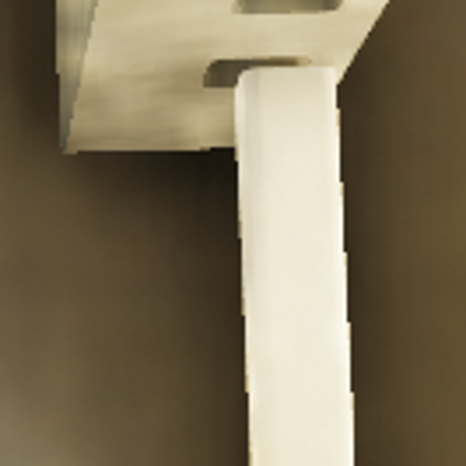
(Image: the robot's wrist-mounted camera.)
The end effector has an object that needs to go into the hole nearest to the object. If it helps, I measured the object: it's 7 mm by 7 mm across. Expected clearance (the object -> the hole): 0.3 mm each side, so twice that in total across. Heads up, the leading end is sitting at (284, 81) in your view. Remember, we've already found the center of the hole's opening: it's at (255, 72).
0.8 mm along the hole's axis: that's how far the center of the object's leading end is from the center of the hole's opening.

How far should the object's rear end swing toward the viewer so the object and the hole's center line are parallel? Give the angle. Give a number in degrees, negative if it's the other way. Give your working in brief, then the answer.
If it were straight, the object would be seen about 74° from end-on
It's seen about 74° from end-on
Its rear end leans 74 - 74 = 0°
Answer: 0

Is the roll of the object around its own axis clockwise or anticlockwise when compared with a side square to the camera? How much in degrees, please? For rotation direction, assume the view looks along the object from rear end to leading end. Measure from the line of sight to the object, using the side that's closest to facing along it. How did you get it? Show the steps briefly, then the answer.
Across its leading end, its midline runs from (238, 82) to (329, 79)
Square to the camera, that would run from (238, 84) to (330, 77)
So it's rolled about 9° clockwise
Answer: clockwise, 9°
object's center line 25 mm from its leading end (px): (299, 406)
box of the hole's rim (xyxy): [199, 56, 313, 87]
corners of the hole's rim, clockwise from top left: (211, 58), (313, 56), (297, 85), (199, 87)
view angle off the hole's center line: 74°
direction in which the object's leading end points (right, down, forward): [-0.04, -1.00, 0.09]
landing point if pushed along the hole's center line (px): (283, 70)
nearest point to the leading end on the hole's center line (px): (255, 82)
